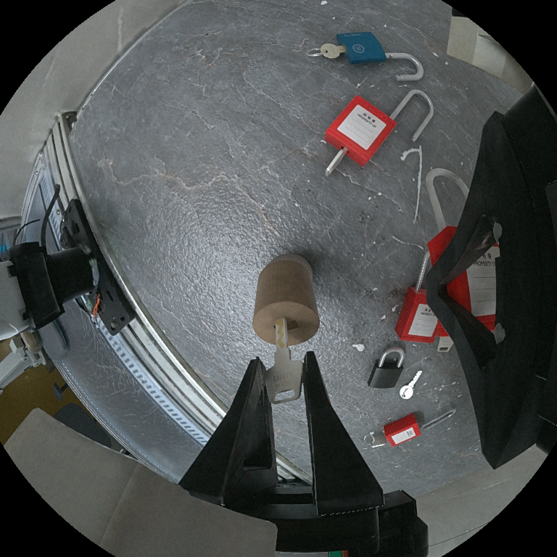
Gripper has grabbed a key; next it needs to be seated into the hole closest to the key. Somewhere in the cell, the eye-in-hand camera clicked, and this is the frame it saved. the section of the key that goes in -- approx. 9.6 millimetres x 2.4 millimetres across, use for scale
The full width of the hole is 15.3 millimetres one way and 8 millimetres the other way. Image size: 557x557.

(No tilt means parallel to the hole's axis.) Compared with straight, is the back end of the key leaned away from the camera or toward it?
Away from the camera

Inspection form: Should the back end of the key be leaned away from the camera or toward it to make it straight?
The back end should be leaned 5° toward the camera.

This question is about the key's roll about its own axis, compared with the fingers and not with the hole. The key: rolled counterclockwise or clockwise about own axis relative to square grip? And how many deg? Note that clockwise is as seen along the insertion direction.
counterclockwise, 17 deg

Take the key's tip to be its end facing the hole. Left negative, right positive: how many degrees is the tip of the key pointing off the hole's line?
-2°

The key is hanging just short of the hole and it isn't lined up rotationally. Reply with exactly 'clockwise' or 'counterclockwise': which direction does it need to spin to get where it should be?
clockwise

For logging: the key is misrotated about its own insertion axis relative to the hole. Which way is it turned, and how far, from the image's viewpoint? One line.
counterclockwise 11 degrees

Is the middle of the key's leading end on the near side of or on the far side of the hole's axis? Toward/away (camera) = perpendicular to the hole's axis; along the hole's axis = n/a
near side

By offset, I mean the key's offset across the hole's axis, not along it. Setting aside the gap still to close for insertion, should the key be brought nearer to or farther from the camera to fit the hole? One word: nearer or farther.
farther

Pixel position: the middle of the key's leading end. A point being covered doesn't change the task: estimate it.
[280, 319]

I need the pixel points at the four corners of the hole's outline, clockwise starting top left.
[272, 325], [295, 319], [299, 327], [277, 333]

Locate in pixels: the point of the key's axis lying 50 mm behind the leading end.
[284, 397]

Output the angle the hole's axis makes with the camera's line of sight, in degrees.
49 deg

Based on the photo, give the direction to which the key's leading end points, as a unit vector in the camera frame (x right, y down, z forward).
[-0.03, -0.66, 0.75]

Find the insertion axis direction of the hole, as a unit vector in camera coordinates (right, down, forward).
[0.00, -0.60, 0.80]

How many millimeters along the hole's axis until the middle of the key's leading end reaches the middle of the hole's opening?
0.1 mm

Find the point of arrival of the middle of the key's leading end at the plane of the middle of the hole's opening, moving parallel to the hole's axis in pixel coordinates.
[280, 319]

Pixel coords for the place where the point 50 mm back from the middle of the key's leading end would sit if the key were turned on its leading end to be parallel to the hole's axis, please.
[280, 394]
